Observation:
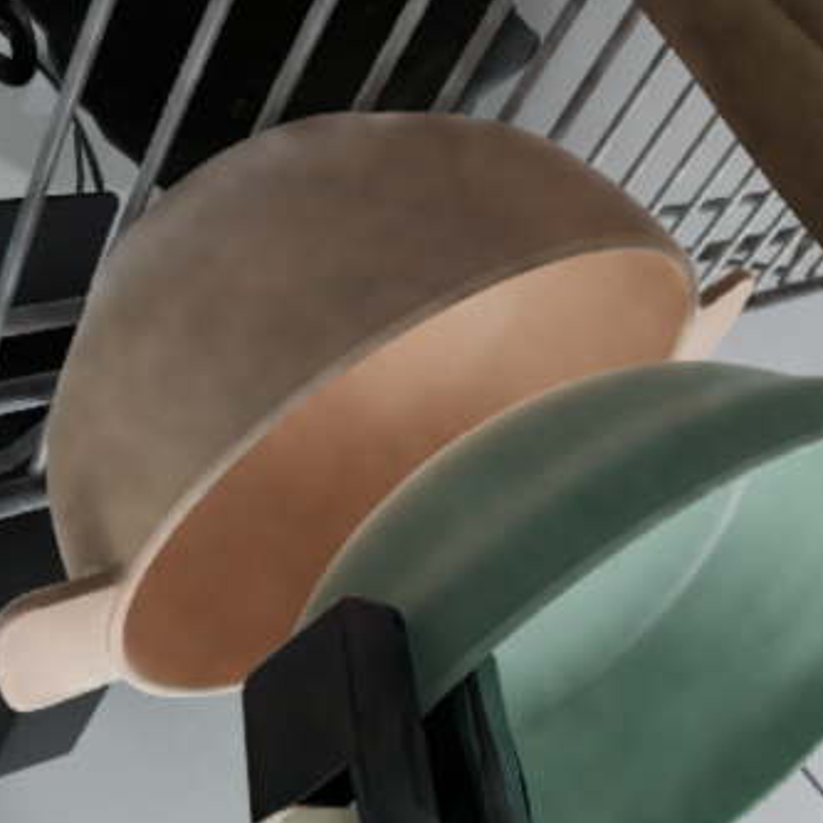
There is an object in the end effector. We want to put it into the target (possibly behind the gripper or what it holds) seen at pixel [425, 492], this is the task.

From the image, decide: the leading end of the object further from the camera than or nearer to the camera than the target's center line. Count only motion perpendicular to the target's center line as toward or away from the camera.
Nearer

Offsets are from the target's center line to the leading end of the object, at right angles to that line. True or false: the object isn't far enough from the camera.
True

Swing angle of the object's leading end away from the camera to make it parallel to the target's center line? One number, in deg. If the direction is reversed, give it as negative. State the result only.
-16

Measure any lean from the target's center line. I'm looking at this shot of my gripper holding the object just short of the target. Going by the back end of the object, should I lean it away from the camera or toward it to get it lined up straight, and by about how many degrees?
Away from the camera, 16°

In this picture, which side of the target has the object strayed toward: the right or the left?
It has strayed toward the right.

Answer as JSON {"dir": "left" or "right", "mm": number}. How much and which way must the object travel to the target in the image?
{"dir": "left", "mm": 5.1}
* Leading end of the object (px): (520, 566)
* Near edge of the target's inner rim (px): (336, 378)
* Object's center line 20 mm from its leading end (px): (593, 658)
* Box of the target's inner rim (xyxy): [123, 253, 691, 689]
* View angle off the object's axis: 61°
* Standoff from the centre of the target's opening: 2.33 cm
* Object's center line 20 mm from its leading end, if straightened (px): (597, 668)
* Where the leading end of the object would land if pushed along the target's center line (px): (435, 454)
